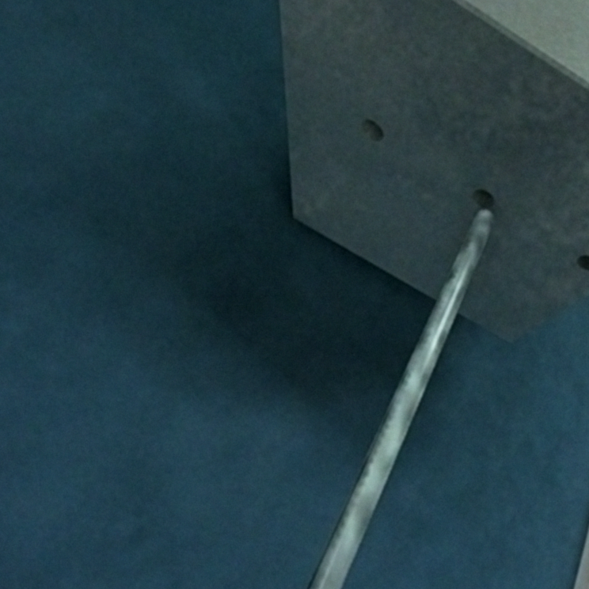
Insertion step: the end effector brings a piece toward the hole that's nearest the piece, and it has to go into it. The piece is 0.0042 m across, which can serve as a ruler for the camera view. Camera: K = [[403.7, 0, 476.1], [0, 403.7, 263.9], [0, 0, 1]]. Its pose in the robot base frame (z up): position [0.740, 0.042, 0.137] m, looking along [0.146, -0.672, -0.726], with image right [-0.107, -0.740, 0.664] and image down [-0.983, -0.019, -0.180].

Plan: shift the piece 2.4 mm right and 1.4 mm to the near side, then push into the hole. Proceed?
Not yet. That move goes the wrong way. Swing the piece's rear end 4° left, pivoting on its leading end. Shift the piece 2.4 mm left and 1.4 mm to the near side. Then guide it straight in.

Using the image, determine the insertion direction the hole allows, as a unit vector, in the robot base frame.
[0.77, -0.63, 0.00]

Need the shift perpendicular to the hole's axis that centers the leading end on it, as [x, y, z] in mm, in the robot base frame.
[1.8, 2.2, 0.1]

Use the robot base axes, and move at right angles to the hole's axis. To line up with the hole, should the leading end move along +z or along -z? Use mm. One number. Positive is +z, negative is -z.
0.1

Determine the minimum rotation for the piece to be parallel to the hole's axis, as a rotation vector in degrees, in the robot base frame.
[-1, -1, -4]
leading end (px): (487, 214)
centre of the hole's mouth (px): (483, 198)
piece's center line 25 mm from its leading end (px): (446, 306)
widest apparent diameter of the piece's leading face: 19 px
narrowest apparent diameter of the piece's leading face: 12 px
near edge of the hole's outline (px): (487, 191)
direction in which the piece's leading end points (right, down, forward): [0.33, -0.79, 0.52]
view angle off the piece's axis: 51°
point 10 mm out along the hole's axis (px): (466, 229)
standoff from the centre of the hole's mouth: 2.3 mm
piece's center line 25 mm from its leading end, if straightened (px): (439, 302)
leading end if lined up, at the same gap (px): (479, 205)
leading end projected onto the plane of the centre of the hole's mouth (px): (490, 207)
